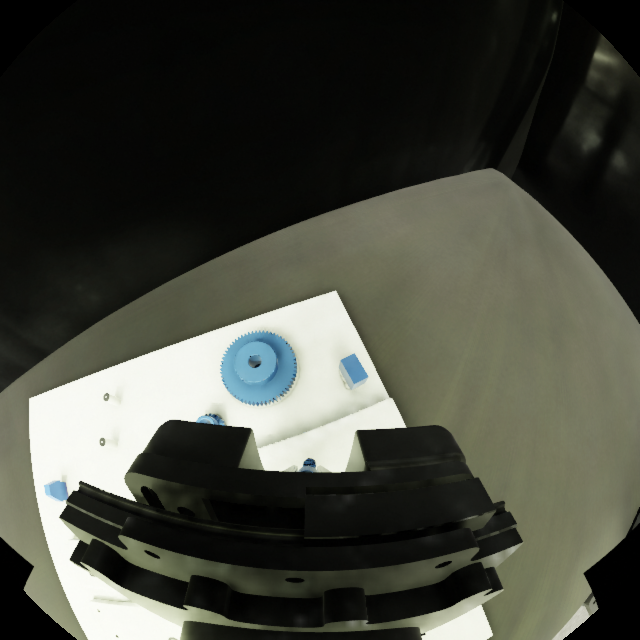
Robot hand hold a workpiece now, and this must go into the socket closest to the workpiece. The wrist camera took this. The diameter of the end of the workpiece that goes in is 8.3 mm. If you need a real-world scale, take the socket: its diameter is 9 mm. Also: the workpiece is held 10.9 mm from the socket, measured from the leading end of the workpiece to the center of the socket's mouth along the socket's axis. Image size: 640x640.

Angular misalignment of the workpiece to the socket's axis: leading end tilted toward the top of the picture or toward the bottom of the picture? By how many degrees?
Up, 19°
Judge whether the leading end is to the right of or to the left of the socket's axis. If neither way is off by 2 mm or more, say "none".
none
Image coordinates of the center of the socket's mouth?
(309, 464)
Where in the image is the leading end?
(309, 464)
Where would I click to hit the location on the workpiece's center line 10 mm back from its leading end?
(308, 469)
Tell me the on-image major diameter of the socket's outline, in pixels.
13 px
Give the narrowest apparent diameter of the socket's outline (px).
12 px
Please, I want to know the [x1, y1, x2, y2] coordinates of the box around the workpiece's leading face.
[303, 458, 315, 469]
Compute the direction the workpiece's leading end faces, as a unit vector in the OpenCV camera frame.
[0.01, 0.18, 0.98]
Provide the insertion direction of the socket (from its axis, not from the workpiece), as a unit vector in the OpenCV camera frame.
[-0.02, 0.49, 0.87]
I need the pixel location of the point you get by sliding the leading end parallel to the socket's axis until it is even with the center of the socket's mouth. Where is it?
(309, 464)
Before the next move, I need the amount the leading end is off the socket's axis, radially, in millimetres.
0.2 mm
